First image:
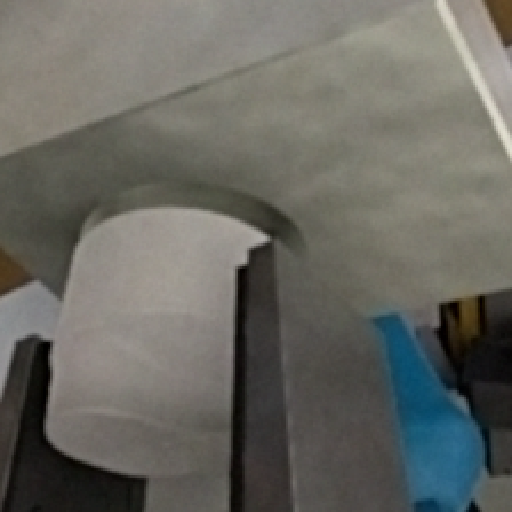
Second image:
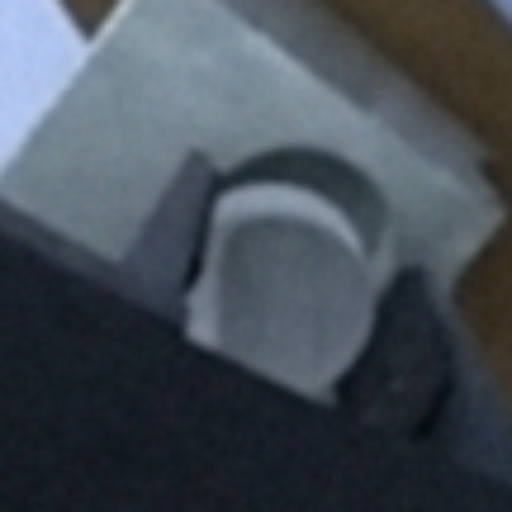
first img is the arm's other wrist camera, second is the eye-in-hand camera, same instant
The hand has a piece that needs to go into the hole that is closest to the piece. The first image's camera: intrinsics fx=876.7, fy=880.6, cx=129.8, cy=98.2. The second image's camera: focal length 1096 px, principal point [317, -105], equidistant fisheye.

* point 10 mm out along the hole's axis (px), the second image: [296, 261]
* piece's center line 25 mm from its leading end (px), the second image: [268, 332]
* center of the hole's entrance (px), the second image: [295, 241]
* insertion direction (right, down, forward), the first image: [0.12, -0.70, 0.71]
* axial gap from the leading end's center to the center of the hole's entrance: 8 mm
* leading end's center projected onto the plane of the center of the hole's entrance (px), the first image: [185, 235]
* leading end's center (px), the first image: [181, 278]
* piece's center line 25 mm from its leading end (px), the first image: [166, 449]
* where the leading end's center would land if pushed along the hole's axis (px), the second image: [270, 257]
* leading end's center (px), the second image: [270, 272]
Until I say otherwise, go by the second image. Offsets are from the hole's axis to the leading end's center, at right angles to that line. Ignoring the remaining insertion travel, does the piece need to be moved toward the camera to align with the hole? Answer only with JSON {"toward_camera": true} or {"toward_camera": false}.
{"toward_camera": true}
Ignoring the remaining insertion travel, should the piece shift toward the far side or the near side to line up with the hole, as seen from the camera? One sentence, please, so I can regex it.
It should shift toward the near side.
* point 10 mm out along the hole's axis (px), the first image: [188, 313]
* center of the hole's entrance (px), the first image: [192, 256]
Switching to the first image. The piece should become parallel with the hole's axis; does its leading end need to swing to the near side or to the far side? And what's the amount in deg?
near side, 0.7 degrees
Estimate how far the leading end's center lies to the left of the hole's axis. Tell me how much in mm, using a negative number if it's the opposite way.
1
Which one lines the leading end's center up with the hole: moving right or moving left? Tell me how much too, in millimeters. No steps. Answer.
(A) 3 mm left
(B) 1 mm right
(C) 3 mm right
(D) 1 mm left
B
